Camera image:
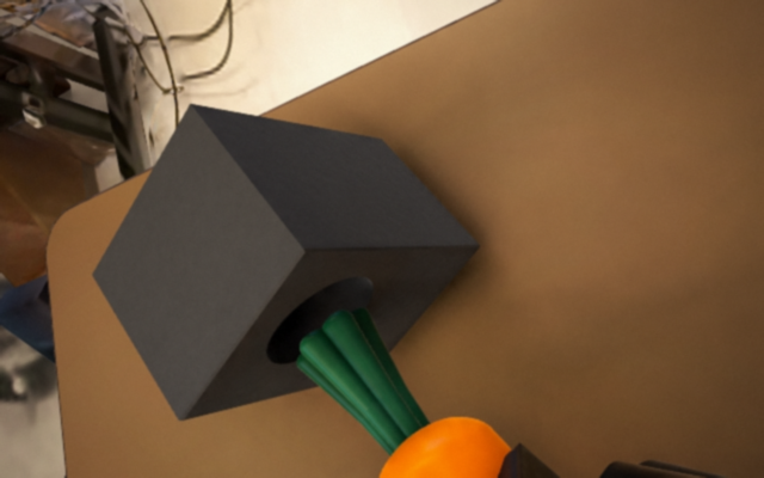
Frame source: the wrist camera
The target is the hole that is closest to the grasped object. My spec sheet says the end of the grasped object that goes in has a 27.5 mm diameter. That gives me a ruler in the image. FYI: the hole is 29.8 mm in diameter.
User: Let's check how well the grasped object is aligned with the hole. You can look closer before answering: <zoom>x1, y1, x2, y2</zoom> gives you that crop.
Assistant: <zoom>140, 118, 500, 478</zoom>
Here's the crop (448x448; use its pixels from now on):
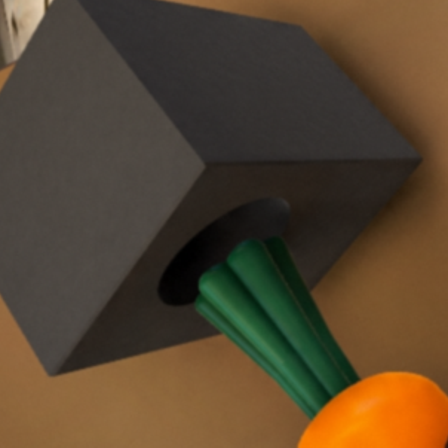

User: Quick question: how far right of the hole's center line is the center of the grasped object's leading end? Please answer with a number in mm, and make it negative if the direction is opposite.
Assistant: -0.3

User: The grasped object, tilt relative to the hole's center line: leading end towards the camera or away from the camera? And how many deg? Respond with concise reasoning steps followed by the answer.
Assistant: If it were straight, the grasped object would be seen about 68° from end-on
It's seen about 68° from end-on
Its back end leans 68 - 68 = 0°
Final answer: 0°

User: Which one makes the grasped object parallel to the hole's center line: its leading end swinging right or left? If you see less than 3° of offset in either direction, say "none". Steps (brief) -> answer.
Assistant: Leading end at (234, 266)
30 mm back along its center line: (333, 395)
If it were straight, that would be at (332, 397)
The difference has a component of 2.1 px right
At about 5.91 px/mm, that's 2.1 / 5.91 = 0.4 mm
Its back end leans asin(0.4 / 30) = 1° that way, so its leading end points left
Final answer: none

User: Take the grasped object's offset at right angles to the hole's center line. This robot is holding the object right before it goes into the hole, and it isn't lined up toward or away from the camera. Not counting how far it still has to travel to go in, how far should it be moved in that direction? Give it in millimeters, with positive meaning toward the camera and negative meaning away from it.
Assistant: -1.9 mm

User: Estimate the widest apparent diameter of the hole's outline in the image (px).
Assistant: 160

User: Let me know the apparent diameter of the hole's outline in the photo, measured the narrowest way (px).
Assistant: 61

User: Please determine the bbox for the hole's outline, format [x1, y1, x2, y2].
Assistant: [157, 197, 290, 305]

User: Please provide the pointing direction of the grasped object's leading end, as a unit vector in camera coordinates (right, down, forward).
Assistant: [-0.60, -0.68, 0.43]

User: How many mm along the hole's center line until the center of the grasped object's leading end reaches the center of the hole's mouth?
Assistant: 4.0 mm

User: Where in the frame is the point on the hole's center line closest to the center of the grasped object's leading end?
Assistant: (237, 268)
